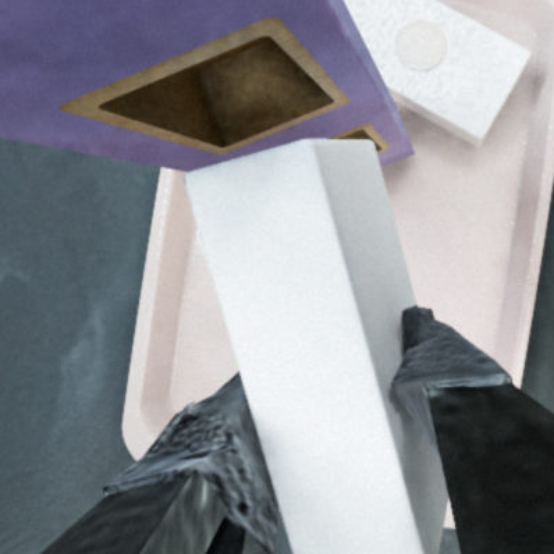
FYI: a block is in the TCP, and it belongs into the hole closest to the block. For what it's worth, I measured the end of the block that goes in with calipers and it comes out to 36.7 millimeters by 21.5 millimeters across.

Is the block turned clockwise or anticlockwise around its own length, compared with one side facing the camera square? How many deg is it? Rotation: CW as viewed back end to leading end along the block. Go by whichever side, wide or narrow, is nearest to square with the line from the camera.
anticlockwise, 22 degrees
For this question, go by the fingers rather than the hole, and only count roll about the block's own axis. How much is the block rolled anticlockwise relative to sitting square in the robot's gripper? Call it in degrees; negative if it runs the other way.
9
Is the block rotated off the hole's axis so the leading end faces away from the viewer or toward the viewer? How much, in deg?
toward, 8 degrees
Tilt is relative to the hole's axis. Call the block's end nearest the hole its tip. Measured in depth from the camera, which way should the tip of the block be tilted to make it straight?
Away from the camera
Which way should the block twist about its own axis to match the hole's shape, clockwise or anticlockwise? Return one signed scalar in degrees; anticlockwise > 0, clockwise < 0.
-8
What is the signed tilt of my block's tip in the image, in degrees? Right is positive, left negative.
5°
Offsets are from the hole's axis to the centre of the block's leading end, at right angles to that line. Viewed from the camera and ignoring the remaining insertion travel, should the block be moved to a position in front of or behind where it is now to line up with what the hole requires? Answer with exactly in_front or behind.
in_front
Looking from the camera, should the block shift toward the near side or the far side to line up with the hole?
Near side
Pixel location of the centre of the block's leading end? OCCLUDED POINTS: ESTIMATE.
(292, 153)
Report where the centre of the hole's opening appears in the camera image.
(240, 104)
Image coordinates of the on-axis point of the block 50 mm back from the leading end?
(364, 416)
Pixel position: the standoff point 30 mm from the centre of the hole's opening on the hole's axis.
(305, 275)
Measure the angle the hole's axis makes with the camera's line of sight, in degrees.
71 degrees
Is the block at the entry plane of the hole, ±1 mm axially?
no
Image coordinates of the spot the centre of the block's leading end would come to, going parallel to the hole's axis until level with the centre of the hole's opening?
(274, 107)
